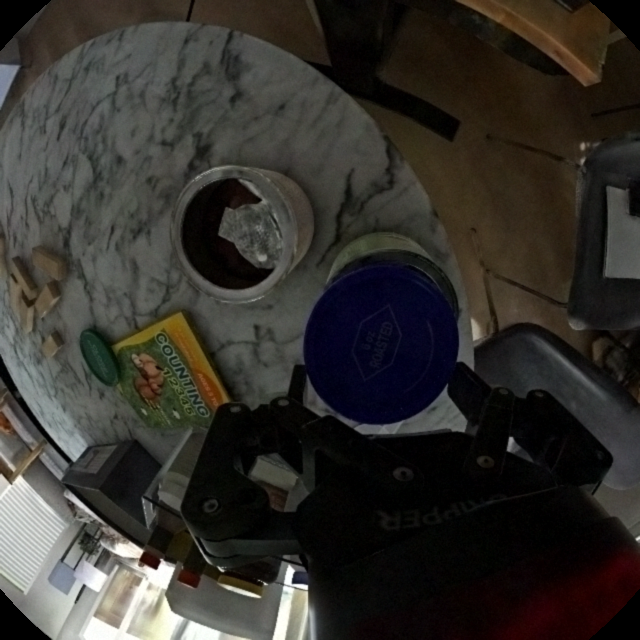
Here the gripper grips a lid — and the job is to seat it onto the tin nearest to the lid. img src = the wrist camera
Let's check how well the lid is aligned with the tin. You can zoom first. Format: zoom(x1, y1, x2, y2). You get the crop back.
zoom(240, 180, 530, 470)
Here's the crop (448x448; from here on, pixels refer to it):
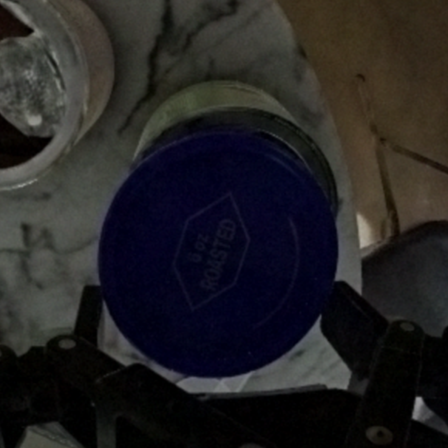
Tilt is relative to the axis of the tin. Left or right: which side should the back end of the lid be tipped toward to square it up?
Left
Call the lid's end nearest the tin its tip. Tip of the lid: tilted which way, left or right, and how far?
15° to the left
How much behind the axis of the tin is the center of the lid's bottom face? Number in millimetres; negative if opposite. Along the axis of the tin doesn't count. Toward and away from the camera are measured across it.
6.5
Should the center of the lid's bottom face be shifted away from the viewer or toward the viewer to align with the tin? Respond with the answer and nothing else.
Toward
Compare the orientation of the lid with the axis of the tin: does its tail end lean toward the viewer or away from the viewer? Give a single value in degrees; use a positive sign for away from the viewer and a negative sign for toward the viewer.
-19
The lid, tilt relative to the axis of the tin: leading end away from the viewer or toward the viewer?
Away
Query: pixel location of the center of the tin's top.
(230, 217)
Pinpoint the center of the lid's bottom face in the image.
(222, 257)
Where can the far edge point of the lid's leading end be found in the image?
(243, 367)
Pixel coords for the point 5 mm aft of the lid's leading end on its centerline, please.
(225, 260)
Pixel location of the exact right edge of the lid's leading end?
(330, 236)
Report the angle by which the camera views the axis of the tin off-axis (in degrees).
26°
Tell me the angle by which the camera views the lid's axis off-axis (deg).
18°
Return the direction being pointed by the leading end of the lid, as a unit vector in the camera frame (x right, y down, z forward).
[-0.04, -0.07, 1.00]
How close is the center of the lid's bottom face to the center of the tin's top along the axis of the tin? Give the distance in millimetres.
18.0 mm
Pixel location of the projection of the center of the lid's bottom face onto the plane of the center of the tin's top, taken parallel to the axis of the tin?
(219, 234)
